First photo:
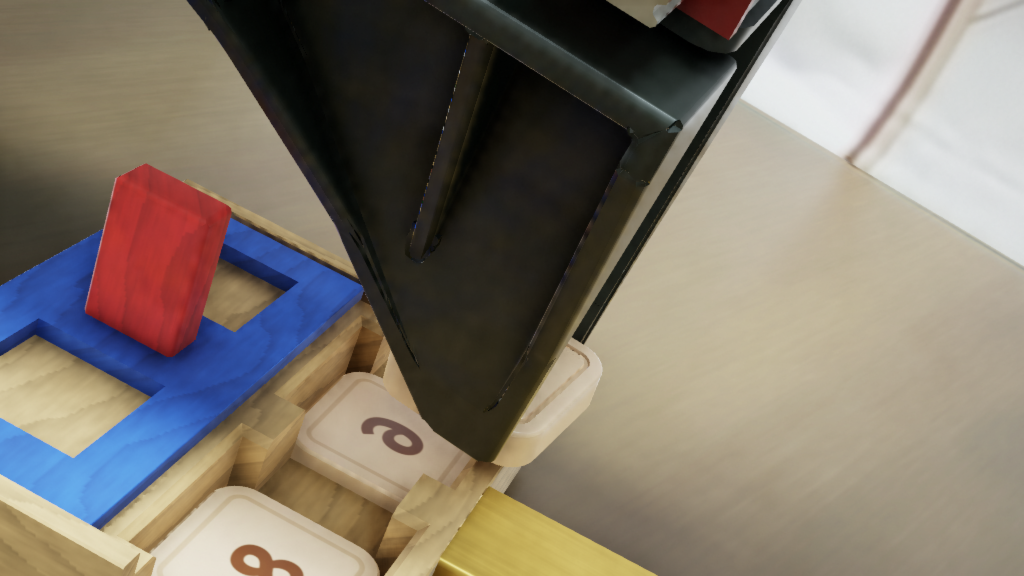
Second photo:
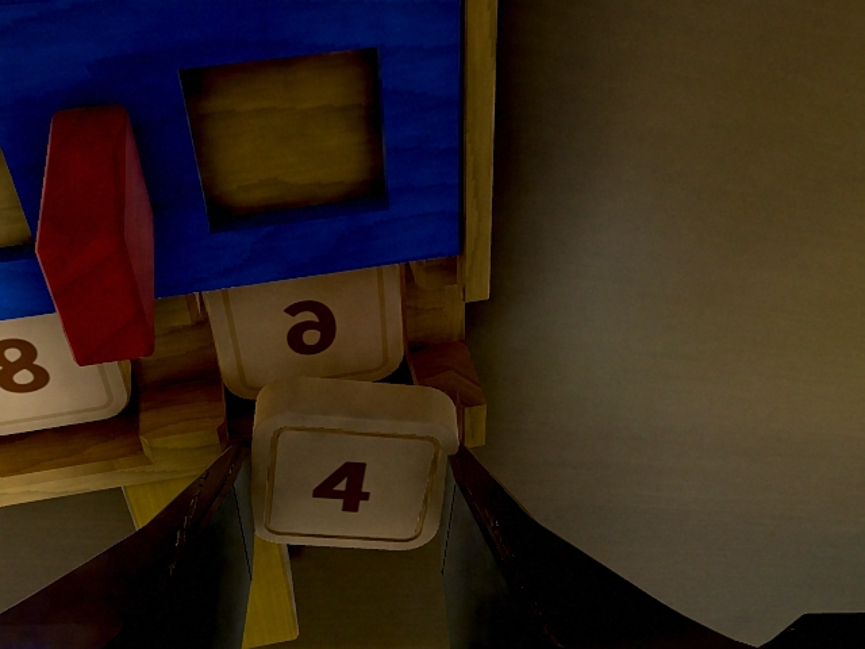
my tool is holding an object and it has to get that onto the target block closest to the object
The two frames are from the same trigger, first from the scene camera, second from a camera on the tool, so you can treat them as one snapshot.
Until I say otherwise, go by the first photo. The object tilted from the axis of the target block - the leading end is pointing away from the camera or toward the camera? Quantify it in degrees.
Away, 8 degrees
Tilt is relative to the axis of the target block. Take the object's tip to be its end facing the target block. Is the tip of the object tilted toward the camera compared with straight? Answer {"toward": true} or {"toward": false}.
{"toward": false}
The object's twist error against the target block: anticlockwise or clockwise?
The twist error is clockwise.
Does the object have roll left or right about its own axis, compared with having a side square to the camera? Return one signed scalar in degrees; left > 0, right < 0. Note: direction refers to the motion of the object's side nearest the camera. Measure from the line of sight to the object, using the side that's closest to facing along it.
21
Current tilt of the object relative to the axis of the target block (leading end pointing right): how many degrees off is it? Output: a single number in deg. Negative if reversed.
4
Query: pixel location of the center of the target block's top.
[392, 435]
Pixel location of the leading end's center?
[488, 389]
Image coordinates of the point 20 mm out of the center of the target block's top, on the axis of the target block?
[429, 338]
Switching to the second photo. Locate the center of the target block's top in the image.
[309, 327]
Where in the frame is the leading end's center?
[350, 448]
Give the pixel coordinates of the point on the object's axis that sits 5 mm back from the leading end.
[350, 474]
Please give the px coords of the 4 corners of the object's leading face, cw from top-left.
[258, 370], [461, 386], [429, 515], [248, 504]
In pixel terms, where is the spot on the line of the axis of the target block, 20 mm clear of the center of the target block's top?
[326, 426]
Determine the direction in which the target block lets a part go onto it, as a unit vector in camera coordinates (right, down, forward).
[-0.20, -0.66, 0.72]
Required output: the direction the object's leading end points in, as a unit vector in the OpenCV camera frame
[-0.05, -0.65, 0.76]
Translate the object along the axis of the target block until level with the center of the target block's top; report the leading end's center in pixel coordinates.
[336, 378]
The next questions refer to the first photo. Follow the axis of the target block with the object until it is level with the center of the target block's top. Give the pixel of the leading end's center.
[459, 458]
